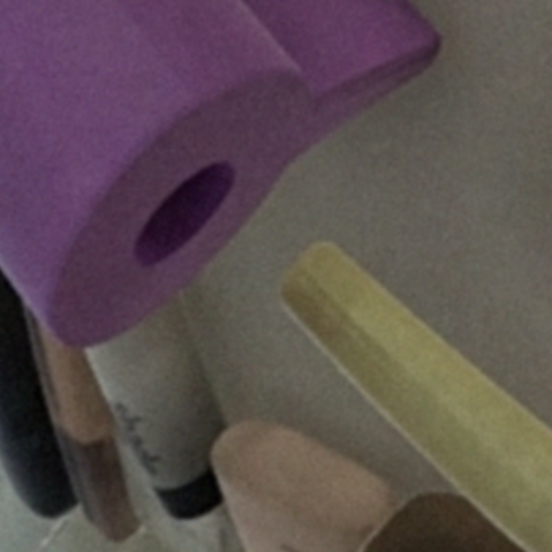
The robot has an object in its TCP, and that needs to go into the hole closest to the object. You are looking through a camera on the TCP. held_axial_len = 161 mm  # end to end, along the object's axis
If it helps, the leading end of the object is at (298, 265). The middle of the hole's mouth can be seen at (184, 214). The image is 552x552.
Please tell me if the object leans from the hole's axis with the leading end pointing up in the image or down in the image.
down
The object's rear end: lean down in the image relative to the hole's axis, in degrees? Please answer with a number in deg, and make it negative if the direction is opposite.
-3
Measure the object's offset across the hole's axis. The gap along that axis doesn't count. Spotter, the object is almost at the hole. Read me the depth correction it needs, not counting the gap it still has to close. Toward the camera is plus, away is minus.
+3.2 mm
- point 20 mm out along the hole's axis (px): (319, 365)
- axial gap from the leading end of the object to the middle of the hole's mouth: 11.2 mm
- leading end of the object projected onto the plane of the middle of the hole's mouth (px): (229, 185)
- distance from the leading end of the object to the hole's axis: 5.7 mm
